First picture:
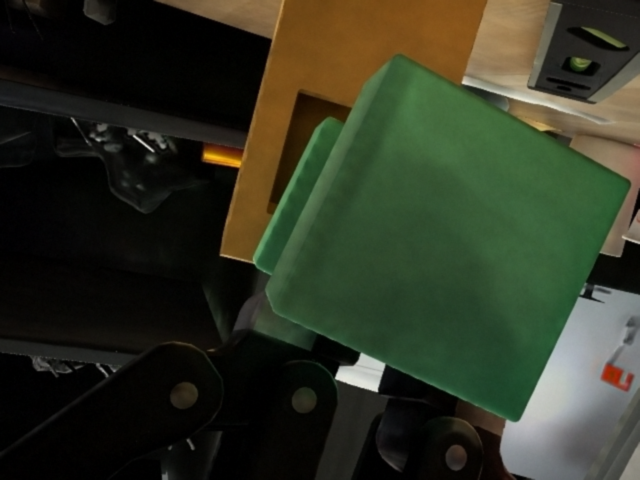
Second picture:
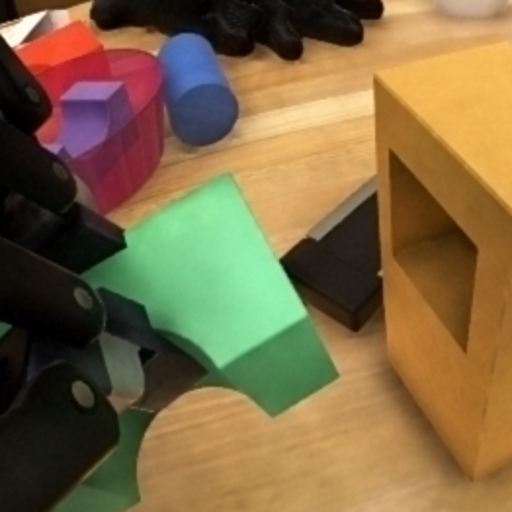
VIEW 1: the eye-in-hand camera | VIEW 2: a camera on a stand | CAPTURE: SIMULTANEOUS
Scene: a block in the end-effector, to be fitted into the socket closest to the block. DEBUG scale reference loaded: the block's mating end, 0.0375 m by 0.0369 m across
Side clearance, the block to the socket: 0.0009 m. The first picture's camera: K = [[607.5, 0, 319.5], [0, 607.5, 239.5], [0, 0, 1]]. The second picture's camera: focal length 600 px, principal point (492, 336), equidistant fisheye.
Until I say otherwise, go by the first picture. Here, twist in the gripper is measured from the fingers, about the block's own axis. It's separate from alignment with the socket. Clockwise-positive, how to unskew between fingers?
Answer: -2°
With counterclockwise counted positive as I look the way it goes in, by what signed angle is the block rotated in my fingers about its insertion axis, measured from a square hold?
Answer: -2°
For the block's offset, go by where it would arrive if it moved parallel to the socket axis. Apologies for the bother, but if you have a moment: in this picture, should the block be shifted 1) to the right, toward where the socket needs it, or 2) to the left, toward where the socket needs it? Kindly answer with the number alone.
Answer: 1
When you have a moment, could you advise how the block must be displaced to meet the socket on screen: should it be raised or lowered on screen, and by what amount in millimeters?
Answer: Raised, 10.8 mm
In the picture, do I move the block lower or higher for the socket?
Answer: Move it higher in the picture.
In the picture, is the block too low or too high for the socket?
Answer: It's too low in the picture.
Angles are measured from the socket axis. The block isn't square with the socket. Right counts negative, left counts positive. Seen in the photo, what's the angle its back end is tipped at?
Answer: -2°
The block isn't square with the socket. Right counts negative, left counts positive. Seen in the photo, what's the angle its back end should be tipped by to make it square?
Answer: 2°
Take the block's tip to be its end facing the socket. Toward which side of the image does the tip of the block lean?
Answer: Left
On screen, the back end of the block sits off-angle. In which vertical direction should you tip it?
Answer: Down
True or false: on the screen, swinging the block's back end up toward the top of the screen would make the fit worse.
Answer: True
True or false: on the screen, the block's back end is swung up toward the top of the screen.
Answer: True
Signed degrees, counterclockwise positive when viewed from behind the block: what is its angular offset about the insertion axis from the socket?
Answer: -12
